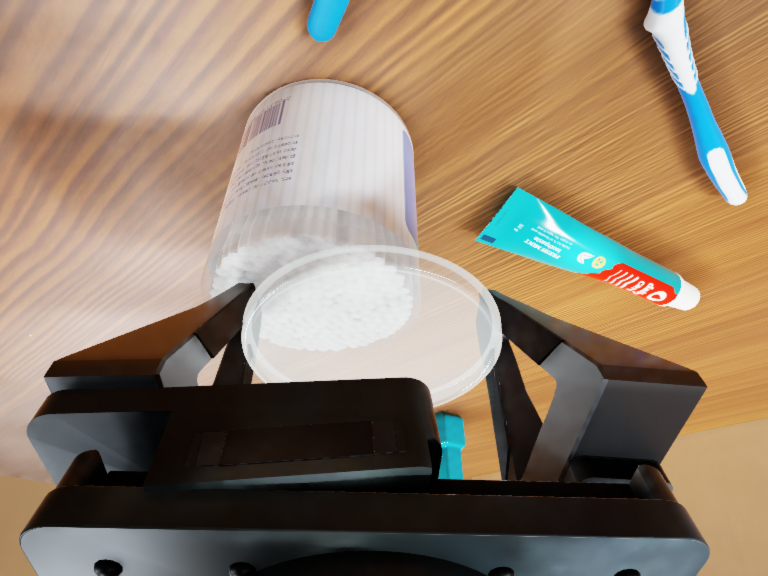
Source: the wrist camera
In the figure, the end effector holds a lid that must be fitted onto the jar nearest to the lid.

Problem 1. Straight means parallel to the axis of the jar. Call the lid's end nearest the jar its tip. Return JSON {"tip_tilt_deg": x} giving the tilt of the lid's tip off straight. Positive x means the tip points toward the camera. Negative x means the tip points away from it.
{"tip_tilt_deg": -7}
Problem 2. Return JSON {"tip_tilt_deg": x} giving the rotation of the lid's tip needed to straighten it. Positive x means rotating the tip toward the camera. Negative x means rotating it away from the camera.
{"tip_tilt_deg": 7}
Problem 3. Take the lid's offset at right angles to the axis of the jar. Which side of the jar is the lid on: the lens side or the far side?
the lens side
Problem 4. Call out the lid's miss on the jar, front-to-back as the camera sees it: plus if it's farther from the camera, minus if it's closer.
-8 mm
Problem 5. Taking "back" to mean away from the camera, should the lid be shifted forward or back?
back
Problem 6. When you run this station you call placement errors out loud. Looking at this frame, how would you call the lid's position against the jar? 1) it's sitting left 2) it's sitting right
2
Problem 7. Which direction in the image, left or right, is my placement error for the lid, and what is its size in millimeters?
Right, 20 mm
